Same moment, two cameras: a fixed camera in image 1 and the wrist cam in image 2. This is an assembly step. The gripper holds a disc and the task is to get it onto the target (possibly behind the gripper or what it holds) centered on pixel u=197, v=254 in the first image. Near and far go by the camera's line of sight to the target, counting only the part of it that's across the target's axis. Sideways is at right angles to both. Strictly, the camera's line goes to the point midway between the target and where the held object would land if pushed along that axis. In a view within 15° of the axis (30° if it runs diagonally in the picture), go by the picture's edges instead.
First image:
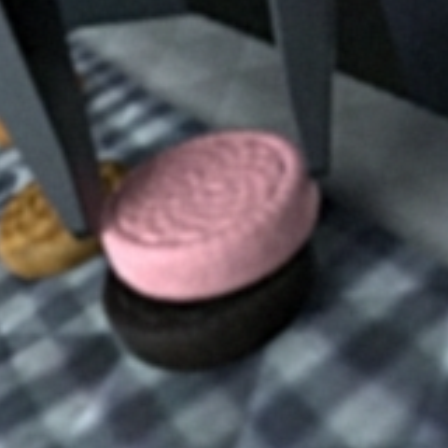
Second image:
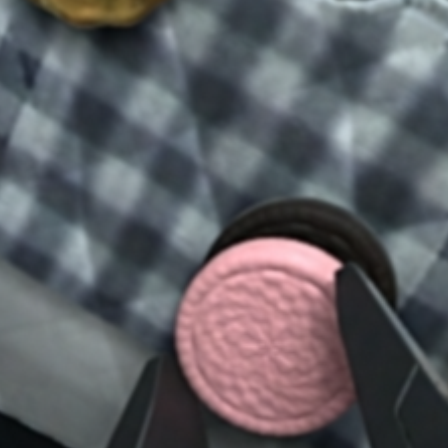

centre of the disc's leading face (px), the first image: (215, 228)
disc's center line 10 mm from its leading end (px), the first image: (199, 185)
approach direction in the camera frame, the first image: [0.40, 0.84, 0.36]
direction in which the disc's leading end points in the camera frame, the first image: [0.34, 0.87, 0.36]
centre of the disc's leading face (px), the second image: (279, 329)
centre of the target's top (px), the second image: (293, 304)
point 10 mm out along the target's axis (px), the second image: (285, 320)
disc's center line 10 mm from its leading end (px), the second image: (269, 349)
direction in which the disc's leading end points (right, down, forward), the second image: [0.24, -0.32, 0.92]
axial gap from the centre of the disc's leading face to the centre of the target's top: 2 mm
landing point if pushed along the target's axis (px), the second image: (281, 326)
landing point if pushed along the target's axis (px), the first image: (220, 237)
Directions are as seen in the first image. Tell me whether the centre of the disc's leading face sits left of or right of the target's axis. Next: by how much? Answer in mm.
right, 5 mm
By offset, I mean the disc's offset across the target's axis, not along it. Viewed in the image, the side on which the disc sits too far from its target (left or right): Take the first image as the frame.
Right
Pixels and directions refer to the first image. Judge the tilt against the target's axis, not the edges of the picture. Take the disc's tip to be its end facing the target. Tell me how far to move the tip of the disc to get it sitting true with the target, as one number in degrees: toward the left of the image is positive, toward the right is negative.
-4.1°
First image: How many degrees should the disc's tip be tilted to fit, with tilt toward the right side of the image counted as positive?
4.1°
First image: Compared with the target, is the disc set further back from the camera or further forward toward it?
Further back
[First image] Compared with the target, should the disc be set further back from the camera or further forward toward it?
Further forward
